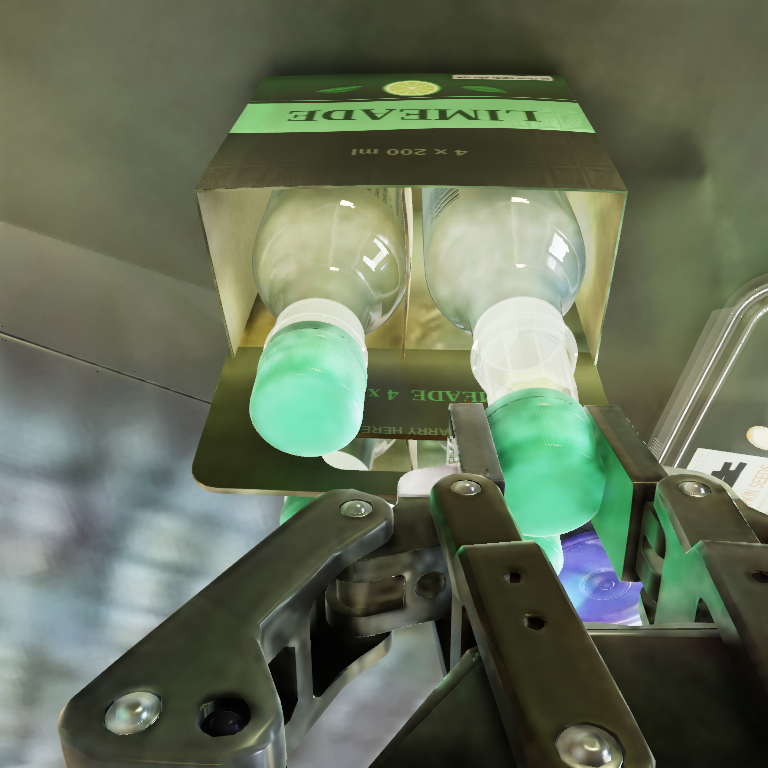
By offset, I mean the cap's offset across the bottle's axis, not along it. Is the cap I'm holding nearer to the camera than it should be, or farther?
It's farther than it should be.
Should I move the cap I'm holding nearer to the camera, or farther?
I should move it nearer.
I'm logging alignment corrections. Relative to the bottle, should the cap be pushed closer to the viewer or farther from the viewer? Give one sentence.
It should be pushed closer to the viewer.
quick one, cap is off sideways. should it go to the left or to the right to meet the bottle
to the right
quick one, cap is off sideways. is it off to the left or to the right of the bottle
to the left
